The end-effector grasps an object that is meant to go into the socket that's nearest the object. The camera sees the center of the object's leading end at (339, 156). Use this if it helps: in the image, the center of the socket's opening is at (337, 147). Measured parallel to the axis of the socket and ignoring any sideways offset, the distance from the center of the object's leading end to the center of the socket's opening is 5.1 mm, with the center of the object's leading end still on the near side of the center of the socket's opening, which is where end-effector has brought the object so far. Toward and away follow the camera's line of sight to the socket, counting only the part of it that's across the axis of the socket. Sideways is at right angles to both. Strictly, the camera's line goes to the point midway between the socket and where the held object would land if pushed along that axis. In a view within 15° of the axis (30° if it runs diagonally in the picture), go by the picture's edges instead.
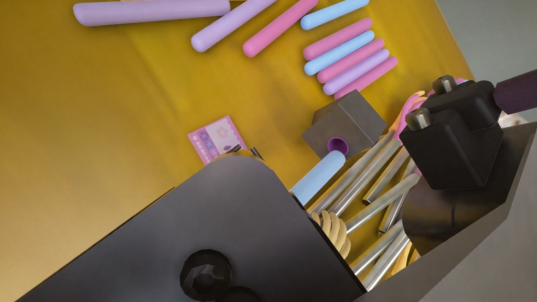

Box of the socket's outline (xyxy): [328, 138, 347, 155]
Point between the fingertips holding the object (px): (251, 239)
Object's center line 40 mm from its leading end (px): (302, 192)
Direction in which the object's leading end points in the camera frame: [0.72, -0.57, 0.40]
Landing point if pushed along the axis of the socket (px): (341, 152)
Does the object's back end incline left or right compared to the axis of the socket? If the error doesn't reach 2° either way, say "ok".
Left
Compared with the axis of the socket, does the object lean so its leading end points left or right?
Right
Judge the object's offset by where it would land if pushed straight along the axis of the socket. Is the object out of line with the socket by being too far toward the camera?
No
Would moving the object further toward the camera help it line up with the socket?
Yes
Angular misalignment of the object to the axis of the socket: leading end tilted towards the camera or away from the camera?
Towards
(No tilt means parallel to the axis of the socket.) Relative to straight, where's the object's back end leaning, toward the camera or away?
It's leaning away from the camera.
